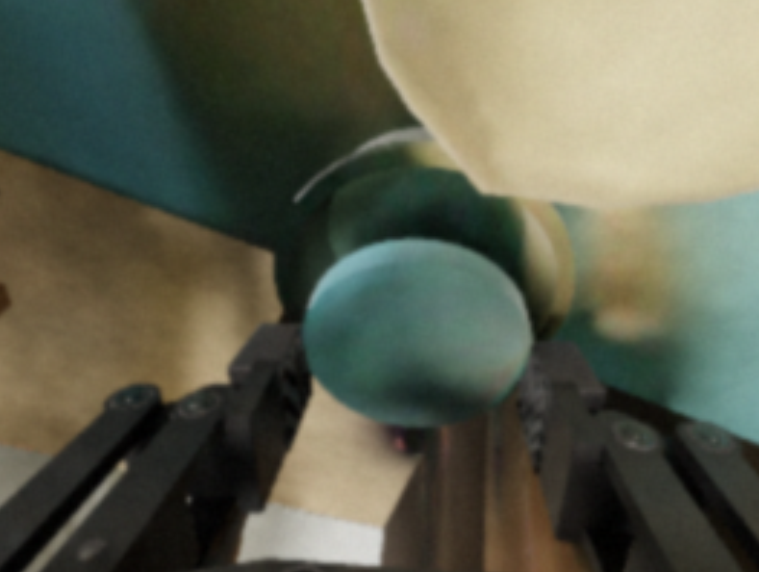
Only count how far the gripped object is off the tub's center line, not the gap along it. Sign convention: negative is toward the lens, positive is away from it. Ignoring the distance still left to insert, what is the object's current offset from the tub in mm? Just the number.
-5
